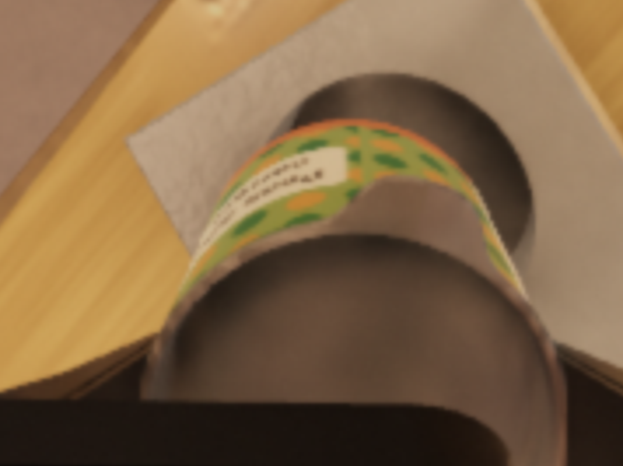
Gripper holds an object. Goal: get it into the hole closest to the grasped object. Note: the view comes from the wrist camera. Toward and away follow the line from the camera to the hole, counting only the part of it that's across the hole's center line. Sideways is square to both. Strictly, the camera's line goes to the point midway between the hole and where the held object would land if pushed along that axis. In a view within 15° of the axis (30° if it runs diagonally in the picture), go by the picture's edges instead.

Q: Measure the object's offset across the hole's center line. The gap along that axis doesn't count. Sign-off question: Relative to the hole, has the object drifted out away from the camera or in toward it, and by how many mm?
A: Out away from the camera, 6.9 mm

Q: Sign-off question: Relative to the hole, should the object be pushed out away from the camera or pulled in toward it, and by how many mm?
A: In toward the camera, 6.9 mm

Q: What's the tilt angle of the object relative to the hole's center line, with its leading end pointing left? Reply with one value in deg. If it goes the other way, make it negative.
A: 11

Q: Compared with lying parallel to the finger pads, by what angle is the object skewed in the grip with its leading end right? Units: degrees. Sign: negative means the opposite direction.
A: 0

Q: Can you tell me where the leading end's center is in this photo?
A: (349, 262)

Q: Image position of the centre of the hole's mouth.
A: (389, 215)

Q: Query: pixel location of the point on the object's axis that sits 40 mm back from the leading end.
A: (352, 372)

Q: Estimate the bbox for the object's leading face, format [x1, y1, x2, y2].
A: [203, 119, 495, 402]

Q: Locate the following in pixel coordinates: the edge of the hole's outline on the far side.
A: (332, 340)

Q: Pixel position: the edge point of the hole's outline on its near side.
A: (447, 86)

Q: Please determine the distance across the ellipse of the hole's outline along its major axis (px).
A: 293 px

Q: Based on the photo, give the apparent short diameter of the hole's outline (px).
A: 274 px

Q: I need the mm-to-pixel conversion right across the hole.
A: 4.6

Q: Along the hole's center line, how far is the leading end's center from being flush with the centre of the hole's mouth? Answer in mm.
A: 15.7 mm

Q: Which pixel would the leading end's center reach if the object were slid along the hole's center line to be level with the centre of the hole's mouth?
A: (362, 235)

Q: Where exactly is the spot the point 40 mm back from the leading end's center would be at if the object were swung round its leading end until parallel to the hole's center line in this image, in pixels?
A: (304, 357)

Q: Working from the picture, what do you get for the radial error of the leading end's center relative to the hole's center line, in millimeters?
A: 7.8 mm
